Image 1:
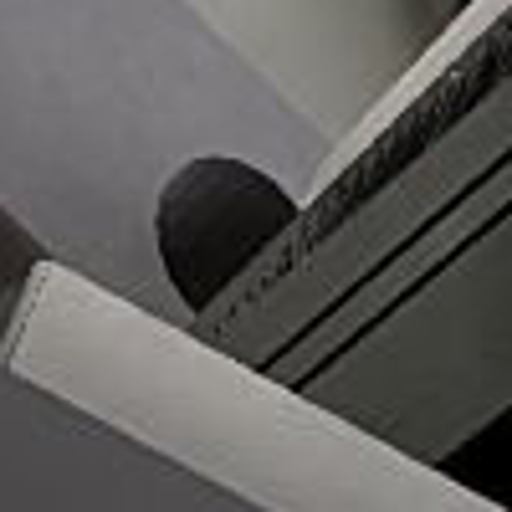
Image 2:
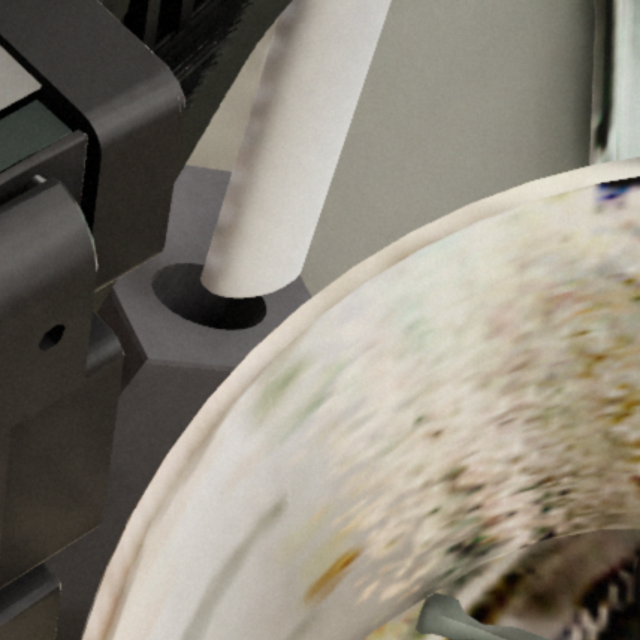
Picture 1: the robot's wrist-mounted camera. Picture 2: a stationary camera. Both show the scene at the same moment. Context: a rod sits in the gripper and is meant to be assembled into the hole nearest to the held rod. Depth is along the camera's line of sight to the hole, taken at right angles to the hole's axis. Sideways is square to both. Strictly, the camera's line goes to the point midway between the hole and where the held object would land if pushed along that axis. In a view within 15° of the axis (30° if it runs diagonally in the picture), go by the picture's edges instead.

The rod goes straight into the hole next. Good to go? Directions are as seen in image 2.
Not yet. Tilt the rod's back end 14° to the right and 14° further from the camera, pivoting on its leading end. Move the rod 2.4 mm to the left and 2.1 mm further from the camera. Then slide it straight in.
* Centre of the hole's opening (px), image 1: [239, 248]
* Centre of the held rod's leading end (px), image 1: [361, 210]
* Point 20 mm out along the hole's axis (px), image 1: [478, 2]
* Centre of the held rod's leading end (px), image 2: [249, 278]
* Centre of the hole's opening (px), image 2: [209, 296]
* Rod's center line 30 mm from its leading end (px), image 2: [309, 89]
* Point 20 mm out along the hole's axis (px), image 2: [300, 178]
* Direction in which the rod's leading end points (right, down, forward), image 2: [-0.21, 0.64, 0.74]
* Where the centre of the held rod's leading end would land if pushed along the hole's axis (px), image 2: [220, 316]
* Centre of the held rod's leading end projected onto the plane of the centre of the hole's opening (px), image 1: [282, 290]
